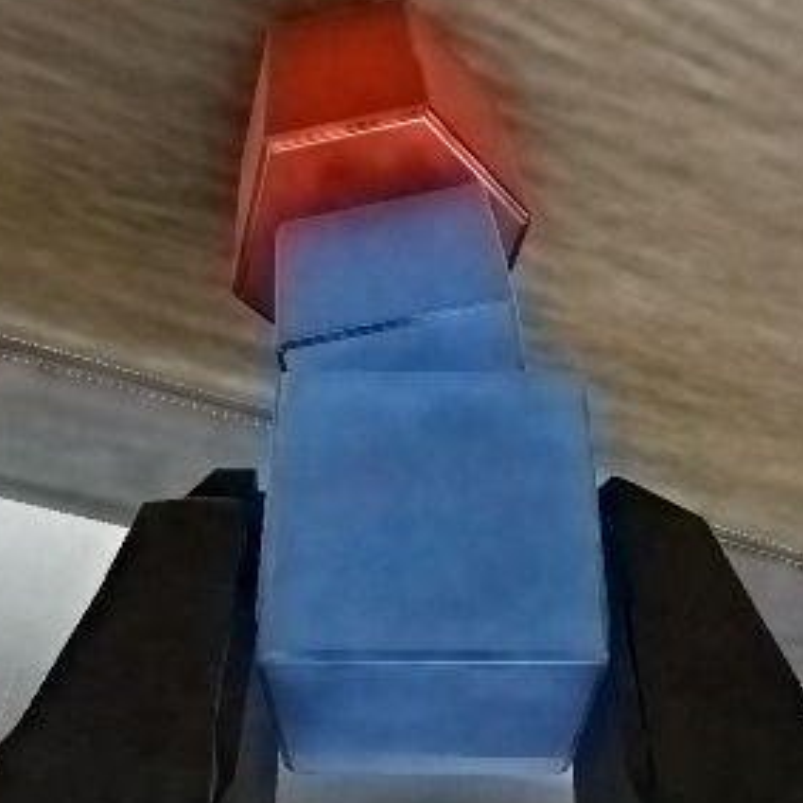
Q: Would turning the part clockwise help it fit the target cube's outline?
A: No.

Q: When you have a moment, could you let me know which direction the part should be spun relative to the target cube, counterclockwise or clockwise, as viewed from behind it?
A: Counterclockwise

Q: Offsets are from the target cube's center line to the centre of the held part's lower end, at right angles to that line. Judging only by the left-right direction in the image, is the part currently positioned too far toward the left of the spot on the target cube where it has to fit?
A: No

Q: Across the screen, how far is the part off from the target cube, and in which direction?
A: 0.9 mm to the right

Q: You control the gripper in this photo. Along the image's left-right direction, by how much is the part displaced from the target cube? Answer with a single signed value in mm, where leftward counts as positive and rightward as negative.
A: -0.9 mm

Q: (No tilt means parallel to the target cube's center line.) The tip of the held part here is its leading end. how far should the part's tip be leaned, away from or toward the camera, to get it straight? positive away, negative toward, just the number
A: +17°

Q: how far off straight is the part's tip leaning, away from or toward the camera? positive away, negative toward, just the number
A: -17°

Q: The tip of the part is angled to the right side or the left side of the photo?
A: It is angled to the right side.

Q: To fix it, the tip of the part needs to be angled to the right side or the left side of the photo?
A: It needs to be angled to the left side.

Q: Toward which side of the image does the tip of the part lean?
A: Right

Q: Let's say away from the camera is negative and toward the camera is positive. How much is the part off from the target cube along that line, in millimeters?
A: +8.2 mm

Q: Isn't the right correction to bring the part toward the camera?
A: No

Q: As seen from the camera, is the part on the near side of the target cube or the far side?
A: near
